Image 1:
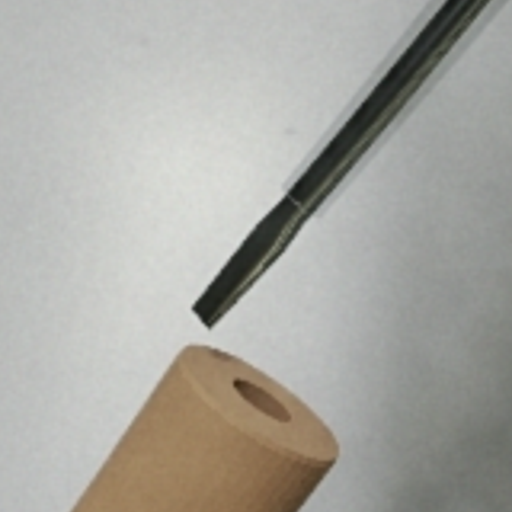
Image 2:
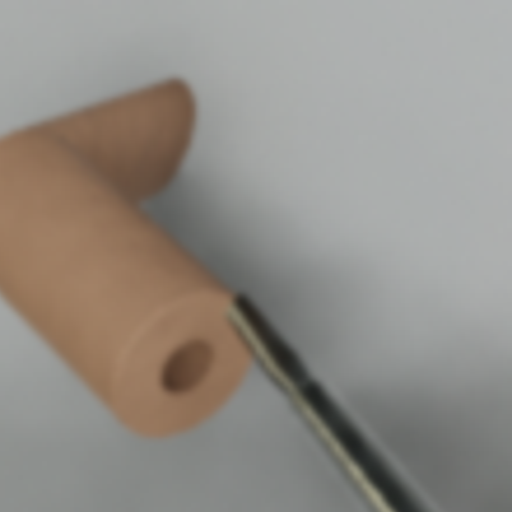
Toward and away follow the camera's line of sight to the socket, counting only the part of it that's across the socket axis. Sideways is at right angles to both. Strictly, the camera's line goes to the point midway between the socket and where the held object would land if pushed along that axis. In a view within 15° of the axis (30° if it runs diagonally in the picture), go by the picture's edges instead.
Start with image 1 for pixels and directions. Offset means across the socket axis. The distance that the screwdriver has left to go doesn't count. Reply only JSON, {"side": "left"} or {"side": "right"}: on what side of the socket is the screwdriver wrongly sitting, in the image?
{"side": "left"}

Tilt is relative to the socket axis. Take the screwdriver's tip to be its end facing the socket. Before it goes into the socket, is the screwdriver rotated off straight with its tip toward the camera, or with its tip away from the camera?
It's rotated with its tip away from the camera.

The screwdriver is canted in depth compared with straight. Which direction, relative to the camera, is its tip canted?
Away from the camera

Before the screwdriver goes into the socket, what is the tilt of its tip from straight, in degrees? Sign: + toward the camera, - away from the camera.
-2°

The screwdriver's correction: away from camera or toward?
Toward the camera.

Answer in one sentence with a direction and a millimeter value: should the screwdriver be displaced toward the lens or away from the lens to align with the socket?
It should be displaced 1.8 mm toward the lens.

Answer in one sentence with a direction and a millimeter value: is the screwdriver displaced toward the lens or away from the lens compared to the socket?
It is displaced 1.8 mm away from the lens.

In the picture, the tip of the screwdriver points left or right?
left
